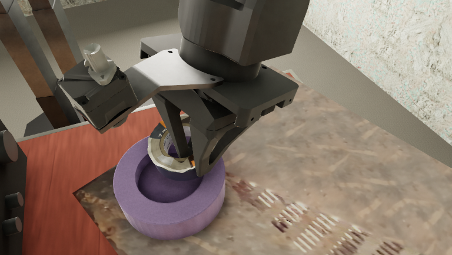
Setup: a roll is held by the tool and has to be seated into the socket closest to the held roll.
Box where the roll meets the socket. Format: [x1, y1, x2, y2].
[80, 60, 270, 250]
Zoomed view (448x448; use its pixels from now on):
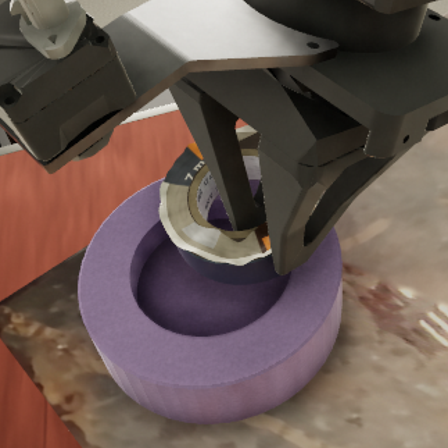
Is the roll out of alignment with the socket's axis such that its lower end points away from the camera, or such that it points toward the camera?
away
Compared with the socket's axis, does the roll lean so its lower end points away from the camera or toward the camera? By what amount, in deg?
away, 5 degrees
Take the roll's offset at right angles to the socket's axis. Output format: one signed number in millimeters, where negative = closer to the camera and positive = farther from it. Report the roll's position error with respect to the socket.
14.7
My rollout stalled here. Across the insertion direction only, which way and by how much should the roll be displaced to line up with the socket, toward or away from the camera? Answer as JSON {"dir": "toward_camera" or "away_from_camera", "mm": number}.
{"dir": "toward_camera", "mm": 14.7}
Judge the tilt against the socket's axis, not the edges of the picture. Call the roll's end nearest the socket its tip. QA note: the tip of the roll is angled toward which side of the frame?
Right
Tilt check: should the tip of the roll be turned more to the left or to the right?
left
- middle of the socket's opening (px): [211, 263]
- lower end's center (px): [249, 215]
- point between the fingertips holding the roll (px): [271, 250]
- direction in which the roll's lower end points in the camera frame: [0.07, 0.57, 0.82]
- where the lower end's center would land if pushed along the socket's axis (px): [250, 224]
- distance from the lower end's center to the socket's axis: 23.1 mm
